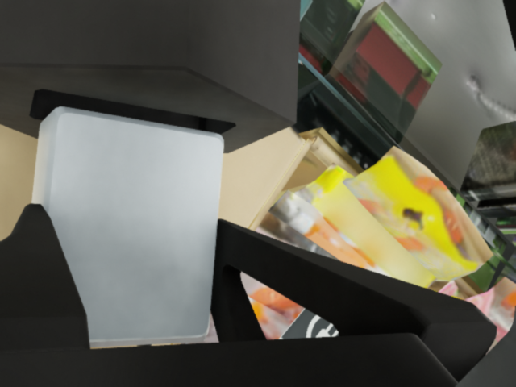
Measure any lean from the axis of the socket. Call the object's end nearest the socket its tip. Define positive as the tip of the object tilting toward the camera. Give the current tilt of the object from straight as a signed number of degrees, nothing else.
4
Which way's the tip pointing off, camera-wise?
Toward the camera.
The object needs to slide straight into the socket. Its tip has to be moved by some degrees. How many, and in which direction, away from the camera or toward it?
4 degrees, away from the camera.
